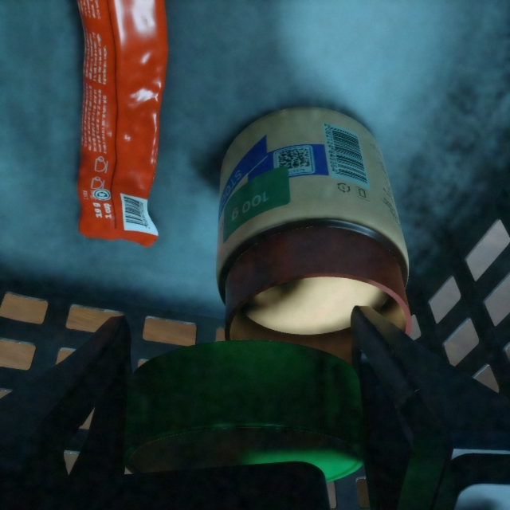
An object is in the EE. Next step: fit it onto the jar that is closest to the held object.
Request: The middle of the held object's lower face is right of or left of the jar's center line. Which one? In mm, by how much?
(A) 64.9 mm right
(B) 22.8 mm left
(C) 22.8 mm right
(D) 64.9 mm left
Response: B
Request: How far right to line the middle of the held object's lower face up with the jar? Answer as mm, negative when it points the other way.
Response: 22.8
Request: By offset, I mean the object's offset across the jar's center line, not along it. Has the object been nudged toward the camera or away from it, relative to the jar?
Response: Toward it
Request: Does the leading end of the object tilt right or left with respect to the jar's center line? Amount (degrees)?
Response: left, 0.2 degrees
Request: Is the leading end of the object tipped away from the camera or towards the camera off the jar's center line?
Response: towards
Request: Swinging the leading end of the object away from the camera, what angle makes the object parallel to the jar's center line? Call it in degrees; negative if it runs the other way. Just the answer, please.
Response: 8.8
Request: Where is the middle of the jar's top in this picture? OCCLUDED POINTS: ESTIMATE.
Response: [317, 334]
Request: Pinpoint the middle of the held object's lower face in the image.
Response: [244, 390]
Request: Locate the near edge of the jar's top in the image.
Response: [319, 272]
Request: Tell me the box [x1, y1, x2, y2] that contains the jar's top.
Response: [224, 273, 411, 383]
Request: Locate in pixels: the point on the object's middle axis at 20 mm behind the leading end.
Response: [245, 461]
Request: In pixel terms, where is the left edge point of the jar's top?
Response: [223, 338]
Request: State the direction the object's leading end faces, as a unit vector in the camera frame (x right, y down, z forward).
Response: [-0.02, -0.82, 0.57]
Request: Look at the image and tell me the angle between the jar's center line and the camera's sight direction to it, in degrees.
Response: 54.6 degrees
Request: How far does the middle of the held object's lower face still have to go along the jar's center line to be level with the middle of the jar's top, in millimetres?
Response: 21.5 mm
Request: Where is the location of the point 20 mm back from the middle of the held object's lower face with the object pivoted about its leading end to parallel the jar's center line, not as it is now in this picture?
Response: [244, 457]
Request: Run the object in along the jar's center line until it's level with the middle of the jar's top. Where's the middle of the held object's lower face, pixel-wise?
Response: [244, 329]
